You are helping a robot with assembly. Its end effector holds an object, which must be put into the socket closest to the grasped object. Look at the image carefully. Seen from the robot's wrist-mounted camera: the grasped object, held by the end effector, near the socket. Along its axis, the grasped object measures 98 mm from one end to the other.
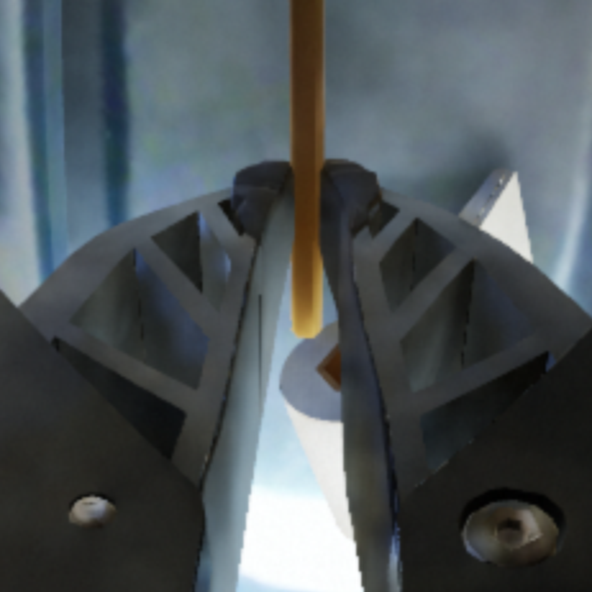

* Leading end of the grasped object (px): (306, 329)
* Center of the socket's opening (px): (358, 363)
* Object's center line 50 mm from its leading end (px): (307, 38)
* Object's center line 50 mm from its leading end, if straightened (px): (210, 49)
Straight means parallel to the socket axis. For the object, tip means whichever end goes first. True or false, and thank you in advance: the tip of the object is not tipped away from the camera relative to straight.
False
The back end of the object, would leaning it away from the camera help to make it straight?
Yes
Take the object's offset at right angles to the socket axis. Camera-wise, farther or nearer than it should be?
Farther
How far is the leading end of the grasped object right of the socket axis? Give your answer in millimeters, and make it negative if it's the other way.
-5.9
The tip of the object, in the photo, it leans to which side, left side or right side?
left
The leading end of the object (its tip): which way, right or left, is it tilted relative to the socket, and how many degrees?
Left, 15°
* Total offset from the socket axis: 10.7 mm
